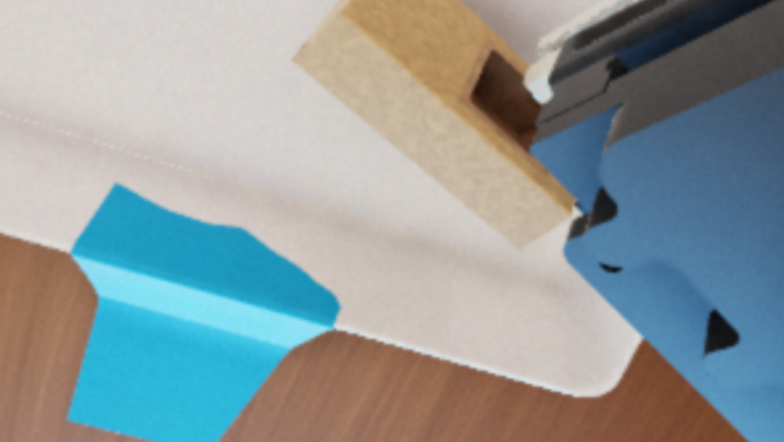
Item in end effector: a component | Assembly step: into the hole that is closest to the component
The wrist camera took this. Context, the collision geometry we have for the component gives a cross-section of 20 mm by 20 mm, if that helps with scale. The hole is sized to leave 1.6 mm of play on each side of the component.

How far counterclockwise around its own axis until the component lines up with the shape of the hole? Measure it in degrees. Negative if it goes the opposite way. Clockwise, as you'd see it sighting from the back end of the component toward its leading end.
0
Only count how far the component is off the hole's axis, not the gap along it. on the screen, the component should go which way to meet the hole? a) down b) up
b
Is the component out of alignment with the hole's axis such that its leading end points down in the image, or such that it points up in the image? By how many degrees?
up, 6°
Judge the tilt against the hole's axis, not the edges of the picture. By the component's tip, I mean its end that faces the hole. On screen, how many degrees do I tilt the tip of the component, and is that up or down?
6°, down
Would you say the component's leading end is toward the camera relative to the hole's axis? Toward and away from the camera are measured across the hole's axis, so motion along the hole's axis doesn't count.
no
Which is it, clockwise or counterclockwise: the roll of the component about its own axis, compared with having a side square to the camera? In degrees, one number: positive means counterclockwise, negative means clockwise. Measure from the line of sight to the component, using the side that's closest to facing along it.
23
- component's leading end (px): (559, 89)
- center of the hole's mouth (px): (516, 104)
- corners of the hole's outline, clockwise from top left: (492, 47), (558, 108), (542, 165), (468, 99)
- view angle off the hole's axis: 59°
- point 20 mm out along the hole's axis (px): (577, 58)
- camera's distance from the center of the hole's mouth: 19.2 cm
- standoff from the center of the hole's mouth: 10 mm
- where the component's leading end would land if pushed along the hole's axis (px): (529, 111)
